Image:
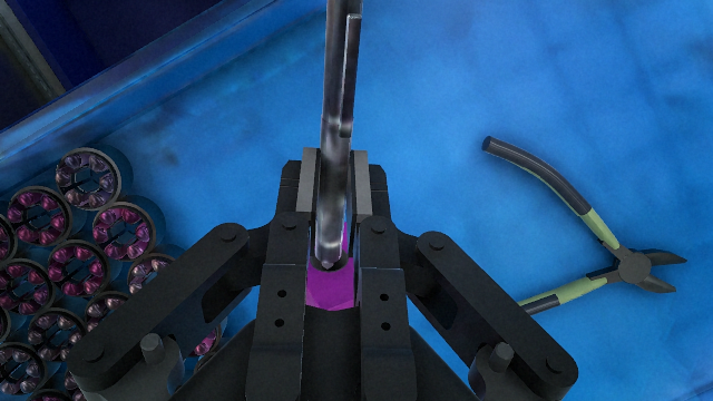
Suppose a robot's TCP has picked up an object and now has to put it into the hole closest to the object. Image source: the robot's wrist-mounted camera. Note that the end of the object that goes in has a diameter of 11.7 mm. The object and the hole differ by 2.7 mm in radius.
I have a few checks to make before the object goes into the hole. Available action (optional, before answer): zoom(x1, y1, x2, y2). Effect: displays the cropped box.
zoom(220, 170, 360, 310)
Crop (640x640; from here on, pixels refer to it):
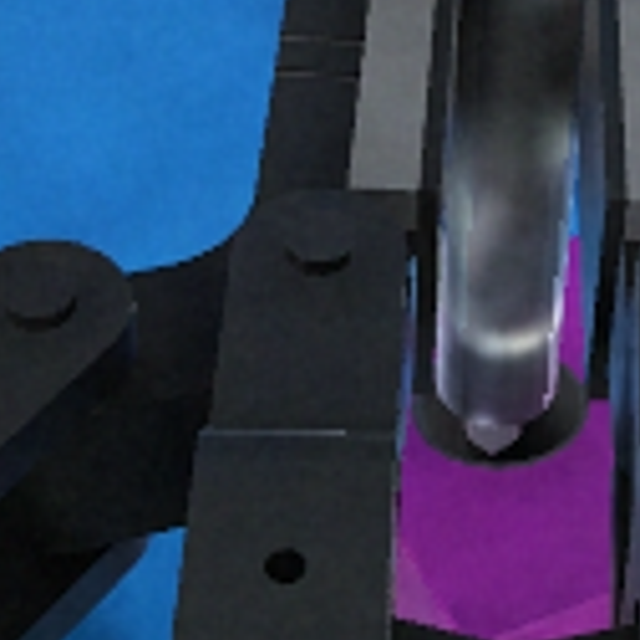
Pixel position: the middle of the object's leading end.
(491, 450)
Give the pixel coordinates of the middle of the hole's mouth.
(500, 405)
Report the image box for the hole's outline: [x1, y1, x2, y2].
[419, 350, 581, 463]
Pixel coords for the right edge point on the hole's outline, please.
(582, 403)
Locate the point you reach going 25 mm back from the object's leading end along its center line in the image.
(503, 275)
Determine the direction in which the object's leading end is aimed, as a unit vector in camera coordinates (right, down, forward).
[-0.08, 0.75, 0.66]
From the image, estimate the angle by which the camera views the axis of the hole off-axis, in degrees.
47
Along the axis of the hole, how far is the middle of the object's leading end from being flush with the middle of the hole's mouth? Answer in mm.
1.8 mm
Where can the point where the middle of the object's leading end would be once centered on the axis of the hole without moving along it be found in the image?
(500, 393)
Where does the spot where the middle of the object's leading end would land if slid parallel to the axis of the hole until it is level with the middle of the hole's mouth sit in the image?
(491, 463)
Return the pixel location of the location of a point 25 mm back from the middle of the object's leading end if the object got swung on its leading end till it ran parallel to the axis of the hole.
(486, 260)
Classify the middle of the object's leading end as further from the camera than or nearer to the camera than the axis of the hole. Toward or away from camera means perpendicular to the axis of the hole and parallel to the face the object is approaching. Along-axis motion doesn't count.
Nearer
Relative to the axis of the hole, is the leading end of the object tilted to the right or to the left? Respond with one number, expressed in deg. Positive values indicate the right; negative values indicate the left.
-3
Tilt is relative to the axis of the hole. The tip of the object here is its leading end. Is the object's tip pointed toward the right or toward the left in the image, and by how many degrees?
Toward the left, 3°
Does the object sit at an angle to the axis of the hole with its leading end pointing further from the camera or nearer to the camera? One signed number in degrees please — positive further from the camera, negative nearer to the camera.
5
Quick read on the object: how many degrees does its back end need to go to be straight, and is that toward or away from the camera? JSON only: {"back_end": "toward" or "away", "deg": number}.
{"back_end": "away", "deg": 5}
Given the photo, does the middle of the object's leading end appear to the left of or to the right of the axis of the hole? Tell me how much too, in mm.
1.0 mm left
